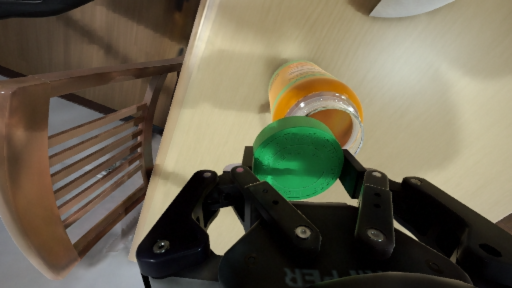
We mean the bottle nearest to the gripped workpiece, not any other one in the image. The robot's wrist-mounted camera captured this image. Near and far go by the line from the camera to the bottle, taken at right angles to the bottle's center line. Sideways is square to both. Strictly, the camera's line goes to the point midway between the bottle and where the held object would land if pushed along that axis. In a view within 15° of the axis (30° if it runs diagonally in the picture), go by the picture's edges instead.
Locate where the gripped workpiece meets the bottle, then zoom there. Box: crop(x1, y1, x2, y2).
crop(210, 18, 480, 288)
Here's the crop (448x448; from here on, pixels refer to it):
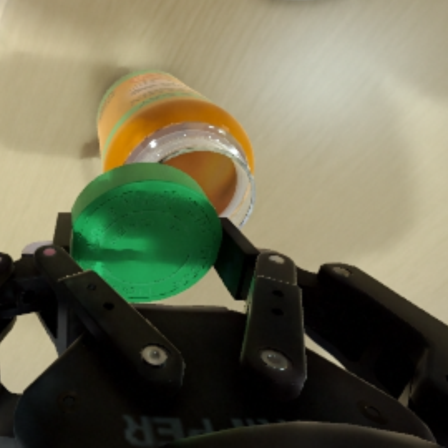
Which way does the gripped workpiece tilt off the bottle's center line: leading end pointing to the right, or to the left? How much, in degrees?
0 degrees
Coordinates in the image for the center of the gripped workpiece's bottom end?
[138, 227]
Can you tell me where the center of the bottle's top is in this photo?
[193, 205]
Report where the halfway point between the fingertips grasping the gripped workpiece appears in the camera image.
[137, 226]
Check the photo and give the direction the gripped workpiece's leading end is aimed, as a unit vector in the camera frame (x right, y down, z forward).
[0.00, -0.52, 0.86]
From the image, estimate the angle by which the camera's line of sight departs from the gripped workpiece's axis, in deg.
36
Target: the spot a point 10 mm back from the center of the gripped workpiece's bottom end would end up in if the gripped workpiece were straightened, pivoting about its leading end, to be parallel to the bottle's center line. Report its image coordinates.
[141, 238]
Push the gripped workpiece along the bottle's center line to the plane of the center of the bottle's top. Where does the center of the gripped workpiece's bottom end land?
[136, 219]
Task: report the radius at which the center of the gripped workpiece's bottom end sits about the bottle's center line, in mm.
29.3
